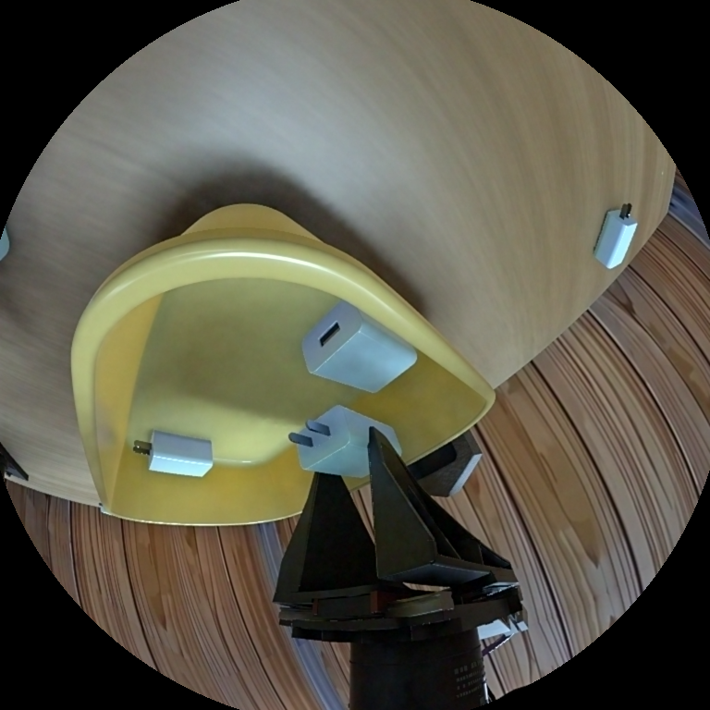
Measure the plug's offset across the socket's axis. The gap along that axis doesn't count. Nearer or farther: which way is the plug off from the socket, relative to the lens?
Farther
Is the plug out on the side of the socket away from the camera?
Yes
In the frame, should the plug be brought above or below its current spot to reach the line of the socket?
Below
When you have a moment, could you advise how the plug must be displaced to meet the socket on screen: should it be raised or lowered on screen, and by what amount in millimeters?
Lowered, 3.0 mm
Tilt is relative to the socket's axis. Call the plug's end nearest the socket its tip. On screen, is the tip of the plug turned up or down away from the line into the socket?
down
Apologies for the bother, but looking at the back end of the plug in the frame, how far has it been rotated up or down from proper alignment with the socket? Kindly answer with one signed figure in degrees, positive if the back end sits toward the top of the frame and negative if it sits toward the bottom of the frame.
+8°
